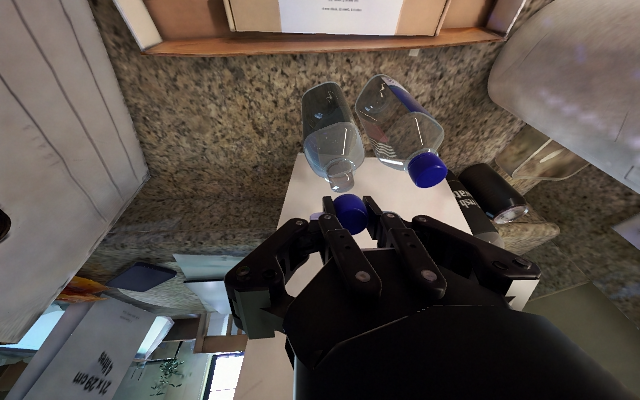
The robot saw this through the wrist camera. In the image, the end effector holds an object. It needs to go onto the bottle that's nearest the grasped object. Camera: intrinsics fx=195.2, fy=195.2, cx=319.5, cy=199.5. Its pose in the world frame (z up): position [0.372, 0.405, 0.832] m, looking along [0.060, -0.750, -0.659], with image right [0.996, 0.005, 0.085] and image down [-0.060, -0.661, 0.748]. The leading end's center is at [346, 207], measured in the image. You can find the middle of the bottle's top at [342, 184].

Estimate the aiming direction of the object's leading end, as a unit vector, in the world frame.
[0.04, -0.26, -0.96]
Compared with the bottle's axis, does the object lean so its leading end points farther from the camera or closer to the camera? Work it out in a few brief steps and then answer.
Leading end at [346, 207]
20 mm back along its center line: [350, 221]
If it were straight, that would be at [350, 226]
The difference has a component of 3.6 px closer to the camera
At about 0.69 px/mm, that's 3.6 / 0.69 = 5.2 mm
Its back end leans asin(5.2 / 20) = 15° that way, so its leading end points farther from the camera
So: farther
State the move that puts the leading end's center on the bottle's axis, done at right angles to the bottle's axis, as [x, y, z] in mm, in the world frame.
[0.1, 2.8, 0.0]
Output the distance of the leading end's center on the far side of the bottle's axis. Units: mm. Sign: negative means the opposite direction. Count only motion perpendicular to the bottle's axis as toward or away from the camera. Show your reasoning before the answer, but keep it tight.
Leading end at [346, 207], bottle at [342, 184]
Gap along the axis ≈ 25.0 mm
Pushed straight on, it lands at [342, 186]
Its miss has a component of 2.0 px farther from the camera
Scale that way ≈ 0.73 px/mm
Offset = 2.0 / 0.73 = 2.7 mm
So: 2.7
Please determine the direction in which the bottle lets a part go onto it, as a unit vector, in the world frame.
[0.00, 0.00, -1.00]
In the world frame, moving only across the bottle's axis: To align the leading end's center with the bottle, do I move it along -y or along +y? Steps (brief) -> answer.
Move right ≈ 0.8 mm, along [0.97, 0.24, 0.00]
Move farther from the camera ≈ -2.7 mm, along [0.24, -0.97, 0.00]
y: 0.8 × 0.24 + -2.7 × -0.97 = 2.8 mm
So: +y
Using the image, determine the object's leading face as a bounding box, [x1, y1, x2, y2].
[330, 193, 363, 219]
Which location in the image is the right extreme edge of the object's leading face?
[362, 203]
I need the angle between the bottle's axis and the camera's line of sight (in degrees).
46°
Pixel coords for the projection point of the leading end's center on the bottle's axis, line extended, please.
[347, 205]
